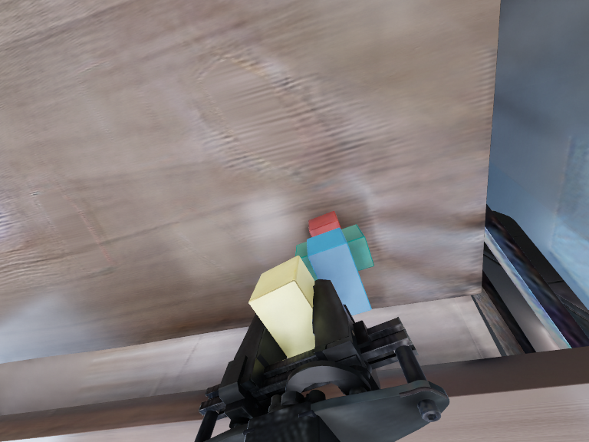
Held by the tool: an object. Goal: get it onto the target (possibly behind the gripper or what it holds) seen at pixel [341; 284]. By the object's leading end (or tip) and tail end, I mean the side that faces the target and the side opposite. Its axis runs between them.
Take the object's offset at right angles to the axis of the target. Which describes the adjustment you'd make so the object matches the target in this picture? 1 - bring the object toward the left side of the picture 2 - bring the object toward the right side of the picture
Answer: 2

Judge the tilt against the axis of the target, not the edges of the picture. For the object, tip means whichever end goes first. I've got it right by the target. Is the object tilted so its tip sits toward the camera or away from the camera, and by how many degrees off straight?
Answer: Tip away from the camera, 4.6°

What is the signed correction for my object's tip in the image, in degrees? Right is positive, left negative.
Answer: -1.6°

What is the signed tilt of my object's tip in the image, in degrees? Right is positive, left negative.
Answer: 1.6°

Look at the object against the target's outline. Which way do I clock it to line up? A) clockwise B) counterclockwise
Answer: A
